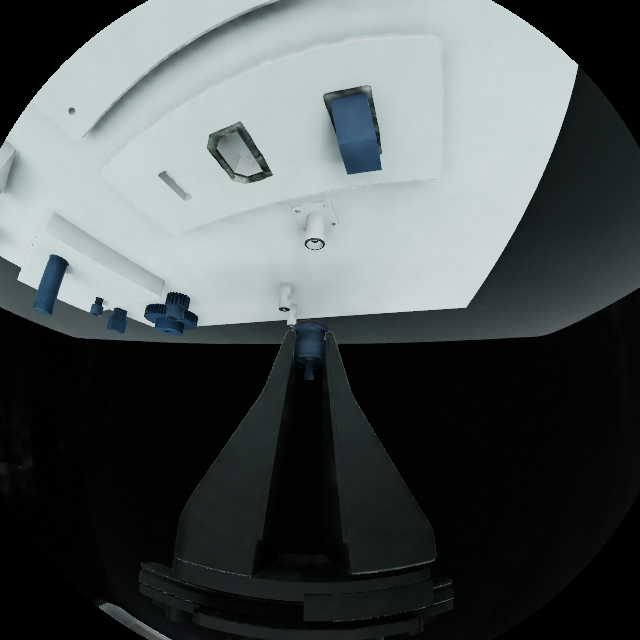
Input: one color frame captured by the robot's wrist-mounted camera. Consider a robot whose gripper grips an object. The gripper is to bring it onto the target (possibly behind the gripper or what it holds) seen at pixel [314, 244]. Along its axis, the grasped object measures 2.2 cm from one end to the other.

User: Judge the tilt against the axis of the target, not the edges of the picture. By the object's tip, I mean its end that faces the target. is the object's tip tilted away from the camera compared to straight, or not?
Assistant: yes
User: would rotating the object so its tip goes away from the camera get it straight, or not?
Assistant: no
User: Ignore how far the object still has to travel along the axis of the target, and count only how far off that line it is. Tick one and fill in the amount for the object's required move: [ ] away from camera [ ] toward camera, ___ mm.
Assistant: Toward camera, 9.7 mm
